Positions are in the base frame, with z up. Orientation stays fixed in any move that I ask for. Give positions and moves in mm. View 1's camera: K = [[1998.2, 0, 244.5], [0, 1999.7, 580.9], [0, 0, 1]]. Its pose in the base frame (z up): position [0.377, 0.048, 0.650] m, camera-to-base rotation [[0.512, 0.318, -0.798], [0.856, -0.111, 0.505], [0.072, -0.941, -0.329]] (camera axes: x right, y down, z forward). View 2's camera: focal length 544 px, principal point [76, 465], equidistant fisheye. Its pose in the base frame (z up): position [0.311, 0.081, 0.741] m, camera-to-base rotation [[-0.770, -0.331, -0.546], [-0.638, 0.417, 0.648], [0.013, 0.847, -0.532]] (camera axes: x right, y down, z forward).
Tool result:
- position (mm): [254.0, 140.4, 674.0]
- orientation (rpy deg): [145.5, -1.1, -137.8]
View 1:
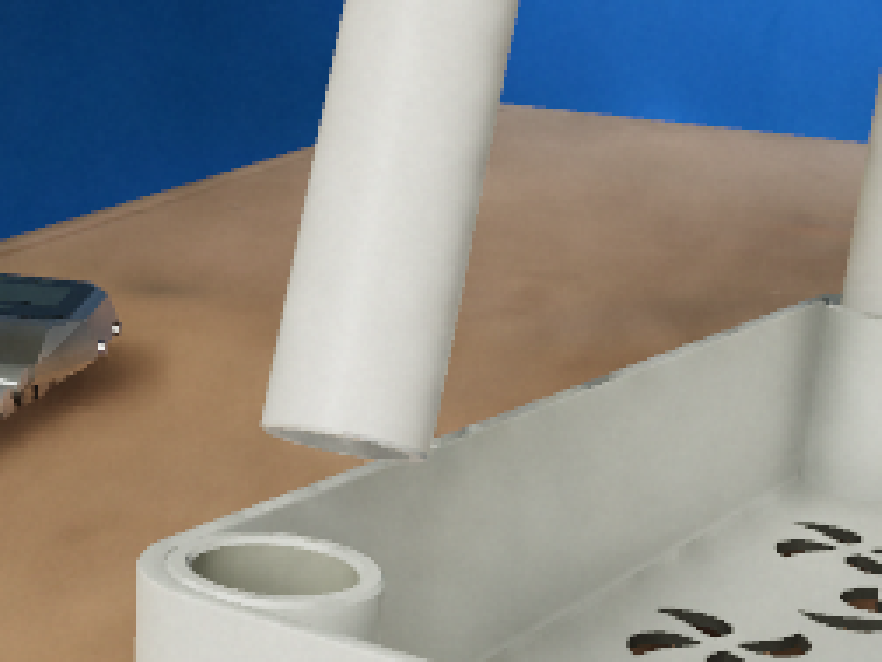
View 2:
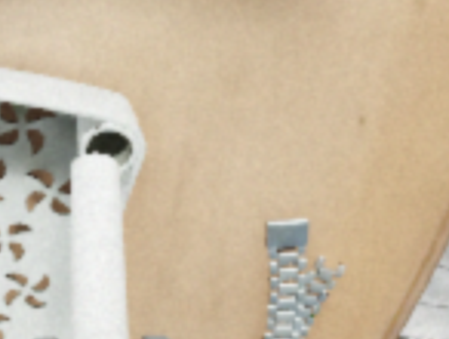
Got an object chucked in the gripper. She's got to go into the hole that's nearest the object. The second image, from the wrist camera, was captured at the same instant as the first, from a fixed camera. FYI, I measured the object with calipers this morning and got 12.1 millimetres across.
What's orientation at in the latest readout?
[145.5, -1.1, -137.8]
